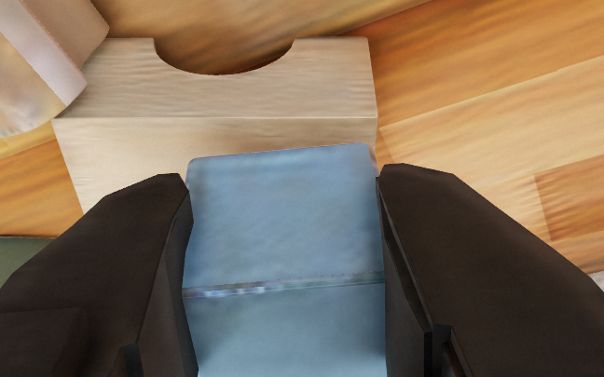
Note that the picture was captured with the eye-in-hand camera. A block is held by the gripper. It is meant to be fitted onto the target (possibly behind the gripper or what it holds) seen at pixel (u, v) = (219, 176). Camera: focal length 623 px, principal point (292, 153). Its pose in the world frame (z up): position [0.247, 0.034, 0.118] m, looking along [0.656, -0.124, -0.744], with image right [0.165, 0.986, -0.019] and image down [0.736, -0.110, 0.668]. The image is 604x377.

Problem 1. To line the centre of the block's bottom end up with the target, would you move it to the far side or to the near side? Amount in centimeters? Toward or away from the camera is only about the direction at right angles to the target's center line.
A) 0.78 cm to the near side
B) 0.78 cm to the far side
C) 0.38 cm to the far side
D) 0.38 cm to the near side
B
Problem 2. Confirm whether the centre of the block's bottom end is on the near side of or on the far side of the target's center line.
Near side
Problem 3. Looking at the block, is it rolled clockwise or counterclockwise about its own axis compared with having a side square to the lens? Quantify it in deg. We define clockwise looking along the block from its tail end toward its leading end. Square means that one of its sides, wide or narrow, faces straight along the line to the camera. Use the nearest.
Counterclockwise, 4°
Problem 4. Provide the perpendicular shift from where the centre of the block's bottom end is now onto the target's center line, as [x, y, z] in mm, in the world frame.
[3.9, -15.0, 0.0]
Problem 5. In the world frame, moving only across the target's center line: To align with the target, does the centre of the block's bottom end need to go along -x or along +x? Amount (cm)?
+x, 0.39 cm
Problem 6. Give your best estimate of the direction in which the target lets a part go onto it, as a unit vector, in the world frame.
[0.00, 0.00, -1.00]
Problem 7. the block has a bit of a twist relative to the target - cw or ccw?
ccw
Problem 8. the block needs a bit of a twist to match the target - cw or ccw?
cw
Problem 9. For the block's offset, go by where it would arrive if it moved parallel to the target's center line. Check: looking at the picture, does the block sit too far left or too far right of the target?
Too far right
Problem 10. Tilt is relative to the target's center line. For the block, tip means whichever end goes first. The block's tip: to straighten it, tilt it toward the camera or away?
Toward, by 7°.
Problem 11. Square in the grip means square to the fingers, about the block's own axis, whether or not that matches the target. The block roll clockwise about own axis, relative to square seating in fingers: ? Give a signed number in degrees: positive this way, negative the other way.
-1
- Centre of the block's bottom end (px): (288, 217)
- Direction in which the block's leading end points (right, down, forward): [-0.03, -0.57, 0.82]
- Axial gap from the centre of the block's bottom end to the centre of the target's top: 1.63 cm
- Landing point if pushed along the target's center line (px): (290, 154)
